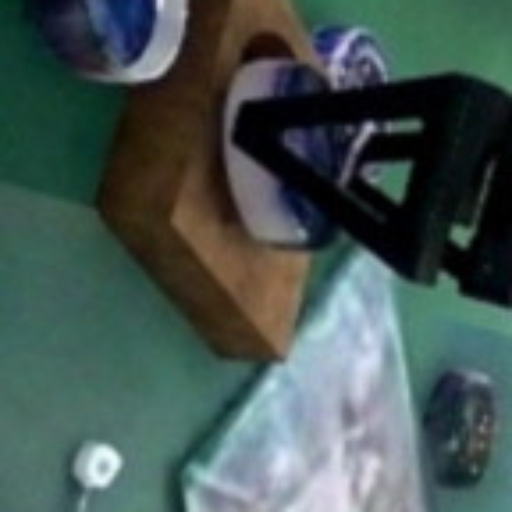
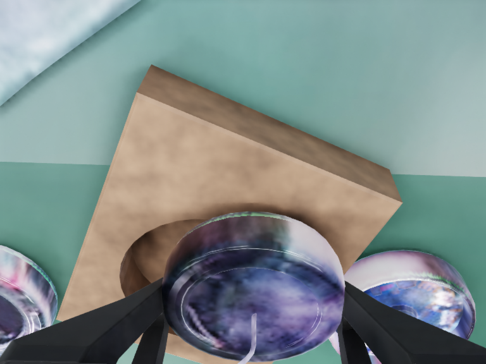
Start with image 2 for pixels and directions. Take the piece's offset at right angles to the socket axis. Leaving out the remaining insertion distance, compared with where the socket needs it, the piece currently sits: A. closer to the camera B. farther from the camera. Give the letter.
A
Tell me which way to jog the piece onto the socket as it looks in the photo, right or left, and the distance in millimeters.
Left, 17.9 millimeters
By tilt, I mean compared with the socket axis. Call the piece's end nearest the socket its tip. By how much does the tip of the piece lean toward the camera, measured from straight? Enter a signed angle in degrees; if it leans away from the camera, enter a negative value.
3°
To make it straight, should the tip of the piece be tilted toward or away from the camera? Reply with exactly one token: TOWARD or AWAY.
AWAY
